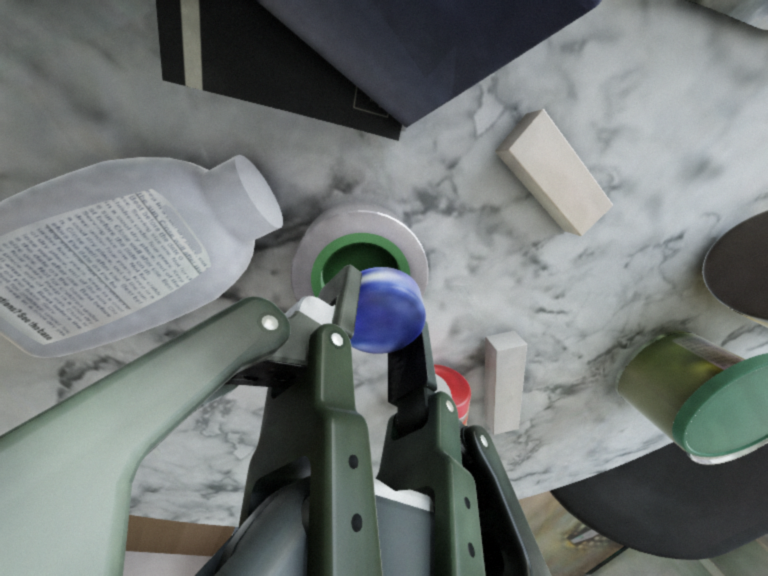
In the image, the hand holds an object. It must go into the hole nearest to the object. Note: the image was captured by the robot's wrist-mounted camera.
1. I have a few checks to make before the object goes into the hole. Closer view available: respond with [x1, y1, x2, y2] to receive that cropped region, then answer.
[280, 170, 490, 380]
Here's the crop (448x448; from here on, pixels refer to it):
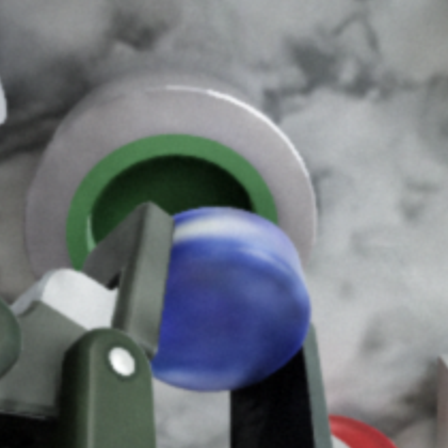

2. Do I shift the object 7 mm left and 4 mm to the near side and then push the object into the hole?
No. Tilt the object's back end 5° right and 8° to the near side, pivoting on its leading end. Then make that move, and push it straight in.

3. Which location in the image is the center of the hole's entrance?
(174, 236)

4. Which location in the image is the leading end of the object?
(213, 281)

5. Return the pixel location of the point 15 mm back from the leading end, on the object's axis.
(217, 326)

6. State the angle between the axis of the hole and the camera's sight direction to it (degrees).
24°

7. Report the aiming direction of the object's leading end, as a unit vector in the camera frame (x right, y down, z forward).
[-0.06, -0.56, 0.83]

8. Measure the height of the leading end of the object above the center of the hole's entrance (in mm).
20 mm

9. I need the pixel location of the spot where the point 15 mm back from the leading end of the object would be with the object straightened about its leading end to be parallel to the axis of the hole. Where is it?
(221, 316)

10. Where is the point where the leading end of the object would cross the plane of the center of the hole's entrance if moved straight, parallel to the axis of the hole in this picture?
(204, 244)
